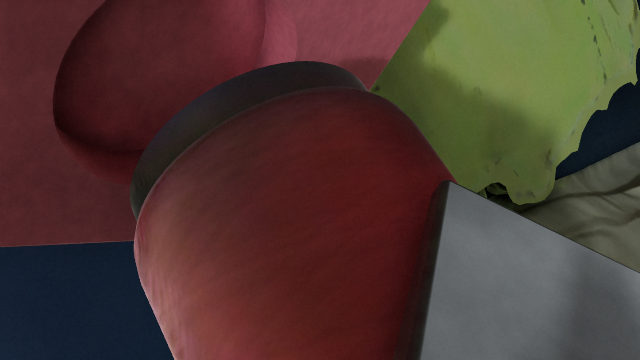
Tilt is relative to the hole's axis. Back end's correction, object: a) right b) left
a

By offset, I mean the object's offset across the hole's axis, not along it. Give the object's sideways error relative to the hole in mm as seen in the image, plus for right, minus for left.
+0.7 mm

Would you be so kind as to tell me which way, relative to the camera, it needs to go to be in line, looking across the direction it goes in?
Toward the camera

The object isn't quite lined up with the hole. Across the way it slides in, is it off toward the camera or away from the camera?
away
